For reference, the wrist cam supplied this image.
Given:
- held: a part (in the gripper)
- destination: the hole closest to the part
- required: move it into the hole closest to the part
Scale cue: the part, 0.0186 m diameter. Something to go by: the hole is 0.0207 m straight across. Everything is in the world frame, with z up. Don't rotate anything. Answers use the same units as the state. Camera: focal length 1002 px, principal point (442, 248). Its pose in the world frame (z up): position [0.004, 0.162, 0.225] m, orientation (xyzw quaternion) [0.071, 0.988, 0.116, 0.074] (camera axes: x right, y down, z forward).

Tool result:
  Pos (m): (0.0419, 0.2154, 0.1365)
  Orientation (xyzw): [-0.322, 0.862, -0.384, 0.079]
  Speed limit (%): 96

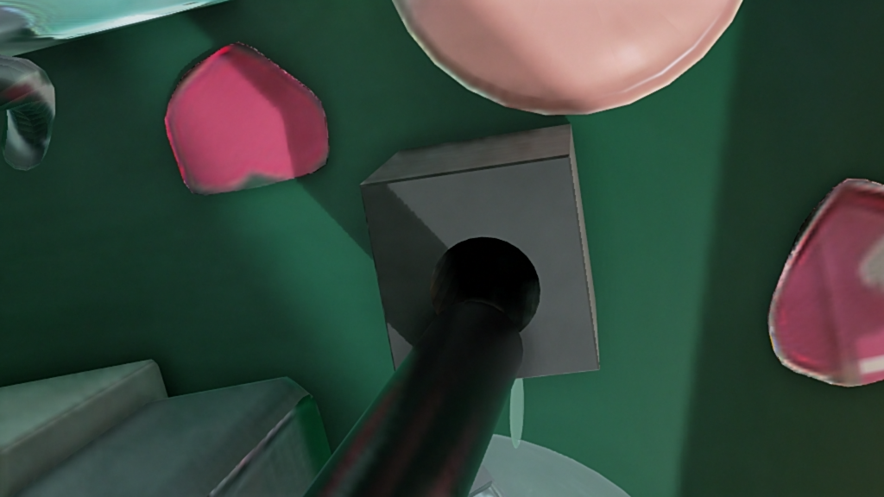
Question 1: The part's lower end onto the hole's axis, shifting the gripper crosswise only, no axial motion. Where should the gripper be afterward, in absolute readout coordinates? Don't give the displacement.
(0.0386, 0.2051, 0.1365)
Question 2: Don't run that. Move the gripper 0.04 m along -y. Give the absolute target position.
(0.0419, 0.1754, 0.1365)
